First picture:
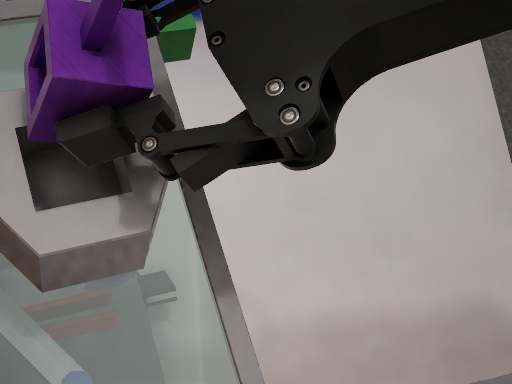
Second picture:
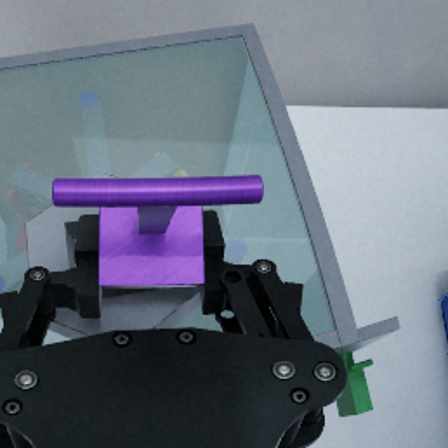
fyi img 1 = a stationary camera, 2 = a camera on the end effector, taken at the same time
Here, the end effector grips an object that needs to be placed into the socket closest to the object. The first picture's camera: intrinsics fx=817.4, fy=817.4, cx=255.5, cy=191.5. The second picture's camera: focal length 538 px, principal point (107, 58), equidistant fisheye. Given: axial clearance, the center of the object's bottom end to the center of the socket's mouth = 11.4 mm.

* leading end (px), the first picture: (72, 106)
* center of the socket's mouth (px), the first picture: (73, 159)
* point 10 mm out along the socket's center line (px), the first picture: (73, 144)
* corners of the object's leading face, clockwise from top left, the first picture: (23, 63), (112, 74), (120, 148), (27, 141)
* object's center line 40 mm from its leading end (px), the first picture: (106, 28)
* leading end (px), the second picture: (148, 245)
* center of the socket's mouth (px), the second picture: (111, 255)
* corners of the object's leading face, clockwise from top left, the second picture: (105, 203), (190, 202), (192, 286), (104, 287)
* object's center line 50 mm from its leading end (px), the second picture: (153, 227)
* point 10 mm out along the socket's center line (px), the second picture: (109, 246)
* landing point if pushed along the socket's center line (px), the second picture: (148, 255)
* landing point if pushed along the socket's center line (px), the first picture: (71, 124)
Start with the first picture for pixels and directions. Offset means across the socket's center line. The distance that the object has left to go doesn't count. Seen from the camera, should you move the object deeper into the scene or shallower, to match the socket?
Shallower
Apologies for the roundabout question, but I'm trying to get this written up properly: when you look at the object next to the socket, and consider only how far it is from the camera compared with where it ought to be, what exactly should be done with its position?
Move it closer to the camera
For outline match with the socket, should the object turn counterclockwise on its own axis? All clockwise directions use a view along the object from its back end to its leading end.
yes
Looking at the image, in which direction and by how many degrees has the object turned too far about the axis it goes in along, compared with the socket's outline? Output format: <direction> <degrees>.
clockwise 9
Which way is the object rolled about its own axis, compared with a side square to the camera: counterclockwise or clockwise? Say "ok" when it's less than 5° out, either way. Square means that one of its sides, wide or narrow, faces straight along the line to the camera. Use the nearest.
counterclockwise
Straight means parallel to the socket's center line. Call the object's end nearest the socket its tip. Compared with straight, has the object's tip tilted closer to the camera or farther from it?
Closer to the camera.
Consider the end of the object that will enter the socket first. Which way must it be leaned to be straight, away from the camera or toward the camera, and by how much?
Away from the camera, 3°
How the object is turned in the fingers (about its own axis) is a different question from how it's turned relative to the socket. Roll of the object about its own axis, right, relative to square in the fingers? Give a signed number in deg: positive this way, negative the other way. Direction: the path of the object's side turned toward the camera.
-1
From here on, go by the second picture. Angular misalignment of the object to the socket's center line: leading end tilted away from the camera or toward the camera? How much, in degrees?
away, 14°
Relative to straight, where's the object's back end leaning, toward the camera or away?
It's leaning toward the camera.
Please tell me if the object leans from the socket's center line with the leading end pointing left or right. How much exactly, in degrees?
0°
